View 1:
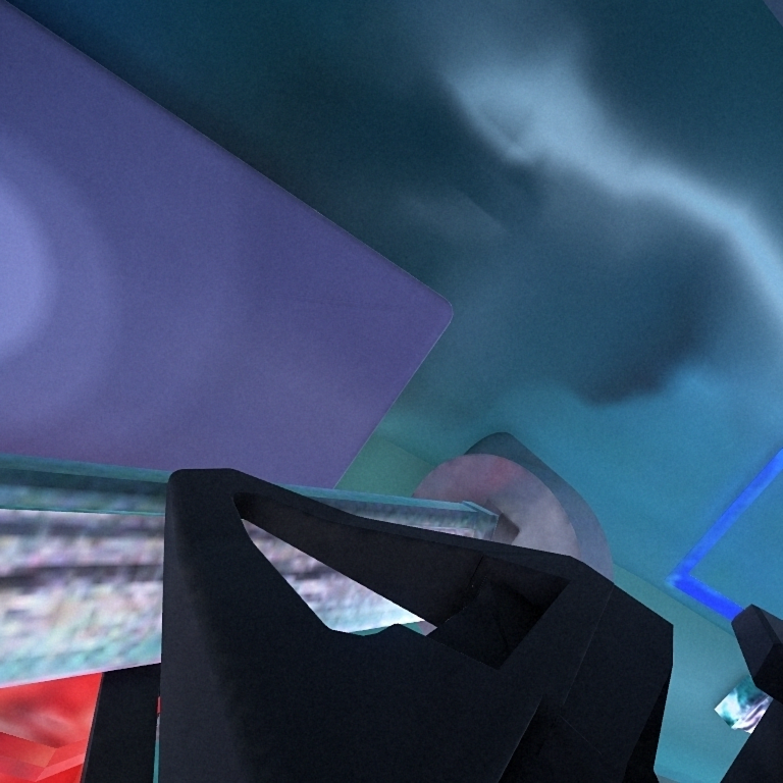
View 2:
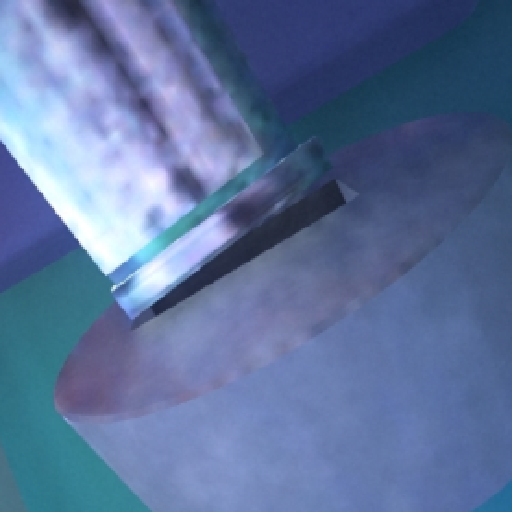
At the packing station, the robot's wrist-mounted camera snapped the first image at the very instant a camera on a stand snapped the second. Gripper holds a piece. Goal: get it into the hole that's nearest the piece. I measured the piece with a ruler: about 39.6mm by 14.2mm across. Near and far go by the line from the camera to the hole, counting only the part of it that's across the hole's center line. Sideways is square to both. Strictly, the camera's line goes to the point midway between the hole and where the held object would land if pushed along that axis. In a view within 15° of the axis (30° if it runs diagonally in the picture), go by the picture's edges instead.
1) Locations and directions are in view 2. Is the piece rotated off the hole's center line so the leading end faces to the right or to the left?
Right
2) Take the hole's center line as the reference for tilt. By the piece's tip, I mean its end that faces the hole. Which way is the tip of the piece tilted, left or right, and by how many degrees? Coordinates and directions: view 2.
Right, 2 degrees
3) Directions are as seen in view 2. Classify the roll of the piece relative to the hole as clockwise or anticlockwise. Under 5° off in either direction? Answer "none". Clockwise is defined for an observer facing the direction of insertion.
Anticlockwise
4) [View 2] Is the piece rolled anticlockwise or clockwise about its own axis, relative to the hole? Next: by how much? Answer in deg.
Anticlockwise, 18°
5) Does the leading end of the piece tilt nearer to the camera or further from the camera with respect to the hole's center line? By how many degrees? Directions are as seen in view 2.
Nearer, 6°
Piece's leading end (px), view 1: (471, 559)
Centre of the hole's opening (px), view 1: (474, 557)
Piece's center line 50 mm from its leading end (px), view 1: (366, 562)
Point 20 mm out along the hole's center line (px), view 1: (443, 559)
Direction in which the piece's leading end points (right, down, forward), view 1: [0.76, 0.25, 0.61]
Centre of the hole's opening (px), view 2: (230, 256)
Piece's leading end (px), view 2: (221, 245)
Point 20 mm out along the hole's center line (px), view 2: (167, 152)
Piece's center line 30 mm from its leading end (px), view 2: (113, 83)
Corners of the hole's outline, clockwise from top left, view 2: (143, 298), (335, 178), (360, 194), (128, 333)
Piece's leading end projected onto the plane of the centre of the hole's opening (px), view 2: (229, 258)
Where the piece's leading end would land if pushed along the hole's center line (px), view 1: (474, 558)
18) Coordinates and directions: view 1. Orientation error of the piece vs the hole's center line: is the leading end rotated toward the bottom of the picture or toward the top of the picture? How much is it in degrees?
Down, 2°
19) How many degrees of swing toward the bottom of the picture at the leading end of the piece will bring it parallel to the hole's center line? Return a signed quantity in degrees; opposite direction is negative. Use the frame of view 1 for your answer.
-2
